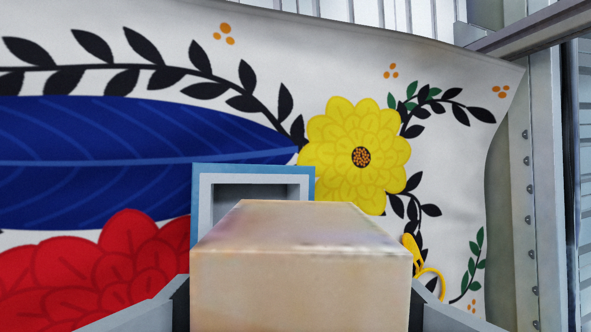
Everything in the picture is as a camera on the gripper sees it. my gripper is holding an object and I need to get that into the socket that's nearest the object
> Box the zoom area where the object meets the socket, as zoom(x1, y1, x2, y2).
zoom(180, 42, 470, 332)
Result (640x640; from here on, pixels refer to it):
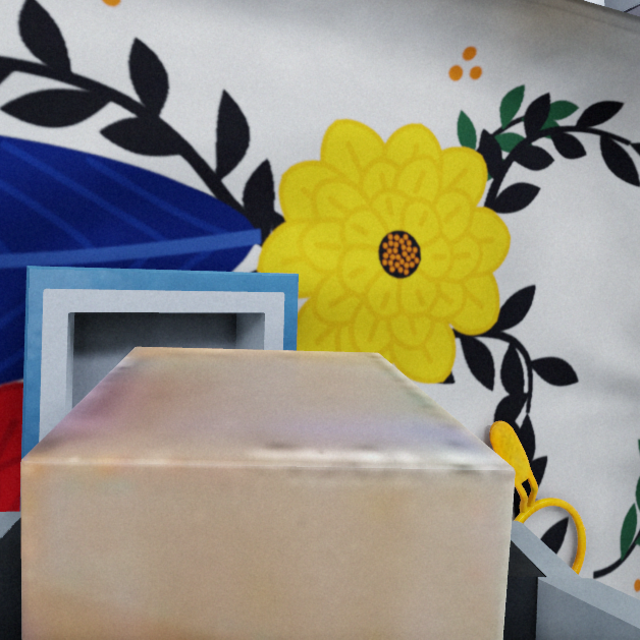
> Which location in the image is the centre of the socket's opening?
(170, 410)
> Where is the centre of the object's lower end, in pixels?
(253, 467)
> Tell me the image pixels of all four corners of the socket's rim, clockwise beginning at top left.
(68, 312), (265, 312), (260, 496), (62, 521)
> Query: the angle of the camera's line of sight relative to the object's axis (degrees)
27°
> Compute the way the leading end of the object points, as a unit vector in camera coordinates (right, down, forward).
[-0.02, -0.07, 1.00]
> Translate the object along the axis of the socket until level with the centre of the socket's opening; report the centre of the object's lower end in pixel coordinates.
(219, 423)
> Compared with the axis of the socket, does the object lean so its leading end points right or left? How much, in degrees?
Right, 17°
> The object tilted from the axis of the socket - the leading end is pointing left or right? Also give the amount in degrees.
Right, 17°
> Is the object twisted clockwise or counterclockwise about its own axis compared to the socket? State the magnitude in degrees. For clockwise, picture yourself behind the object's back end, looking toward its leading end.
Counterclockwise, 1°
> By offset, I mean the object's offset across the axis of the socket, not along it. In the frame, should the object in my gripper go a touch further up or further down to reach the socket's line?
up
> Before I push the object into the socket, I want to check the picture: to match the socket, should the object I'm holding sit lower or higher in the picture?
higher
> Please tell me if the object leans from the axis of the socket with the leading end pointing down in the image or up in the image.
Up
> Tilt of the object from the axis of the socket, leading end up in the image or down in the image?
Up
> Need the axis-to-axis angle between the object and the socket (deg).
17°
